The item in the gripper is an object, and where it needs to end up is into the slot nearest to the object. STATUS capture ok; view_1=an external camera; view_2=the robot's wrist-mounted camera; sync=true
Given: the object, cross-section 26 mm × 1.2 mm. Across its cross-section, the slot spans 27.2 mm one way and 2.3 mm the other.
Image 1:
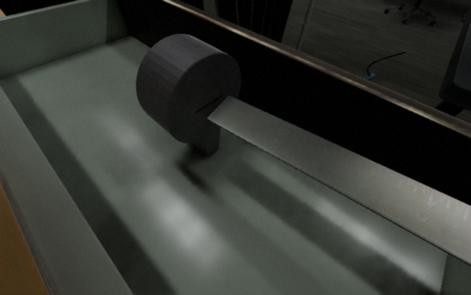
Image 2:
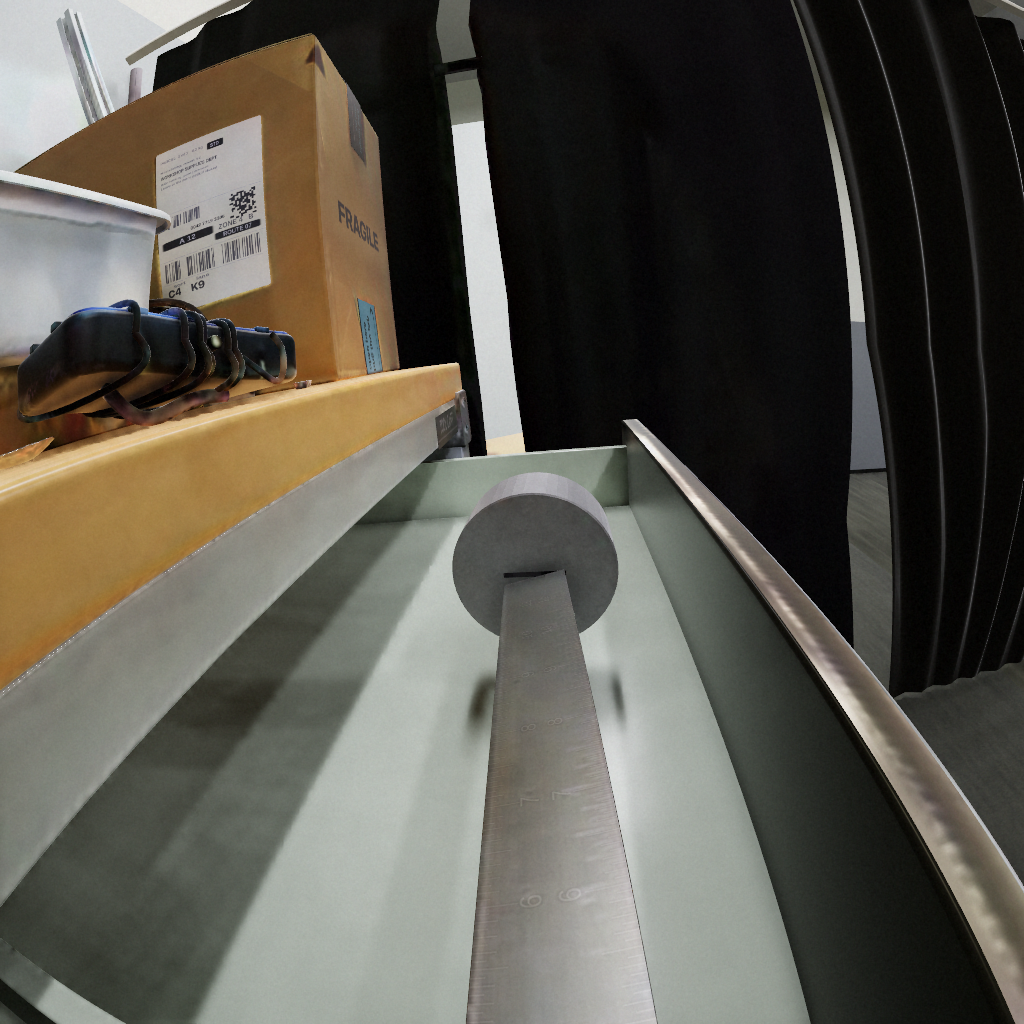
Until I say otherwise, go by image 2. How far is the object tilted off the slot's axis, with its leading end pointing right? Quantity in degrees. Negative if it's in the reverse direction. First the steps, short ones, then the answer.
Leading end at (534, 578)
50 mm back along its center line: (537, 631)
If it were straight, that would be at (526, 641)
The difference has a component of 9.8 px right
At about 3.04 px/mm, that's 9.8 / 3.04 = 3.2 mm
Its back end leans asin(3.2 / 50) = 4° that way, so its leading end points left
So: -4
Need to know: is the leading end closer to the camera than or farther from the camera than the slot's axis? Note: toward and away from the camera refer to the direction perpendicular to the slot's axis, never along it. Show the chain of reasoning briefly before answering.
Image 2: leading end at (534, 578), slot at (534, 574)
Image 1: leading end at (218, 106), slot at (209, 103)
Let g be the gap along the axis, d the offset away from image 2's camera, and s the offset to the right in image 2
s ≈ 0.0 mm
In image 2 it looks 1.8 mm out along the axis: 0.42 g + 0.91 d = 1.8
In image 1 it looks 6.2 mm out along the axis: 0.81 g + 0.4 d + 0.43 s = 6.2
Solving: g = 8.6 mm, d = -2.0 mm
So: closer
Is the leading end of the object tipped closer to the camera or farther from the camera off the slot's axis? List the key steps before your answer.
Leading end at (534, 578)
50 mm back along its center line: (537, 631)
If it were straight, that would be at (526, 641)
The difference has a component of 11.3 px closer to the camera
At about 2.57 px/mm, that's 11.3 / 2.57 = 4.4 mm
Its back end leans asin(4.4 / 50) = 5° that way, so its leading end points farther from the camera
So: farther
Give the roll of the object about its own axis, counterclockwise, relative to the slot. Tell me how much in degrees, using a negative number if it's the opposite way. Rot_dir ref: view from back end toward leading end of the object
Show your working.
Across its leading end, its midline runs from (504, 586) to (564, 570)
Matched to the slot, that would run from (503, 580) to (565, 576)
So it's rolled about 11° counterclockwise
So: 11
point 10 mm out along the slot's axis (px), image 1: (219, 110)
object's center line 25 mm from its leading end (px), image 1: (245, 120)
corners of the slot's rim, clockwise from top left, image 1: (195, 111), (222, 94), (222, 96), (196, 113)
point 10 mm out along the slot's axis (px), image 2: (533, 584)
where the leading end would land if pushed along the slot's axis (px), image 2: (535, 569)
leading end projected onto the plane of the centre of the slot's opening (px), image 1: (209, 101)
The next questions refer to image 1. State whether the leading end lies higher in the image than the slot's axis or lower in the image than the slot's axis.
higher
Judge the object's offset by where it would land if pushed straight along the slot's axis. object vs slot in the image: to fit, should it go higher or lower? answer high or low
low
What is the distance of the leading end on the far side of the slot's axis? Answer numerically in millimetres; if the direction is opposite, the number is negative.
-1.4
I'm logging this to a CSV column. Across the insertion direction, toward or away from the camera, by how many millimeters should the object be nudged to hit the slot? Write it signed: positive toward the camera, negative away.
-1.4
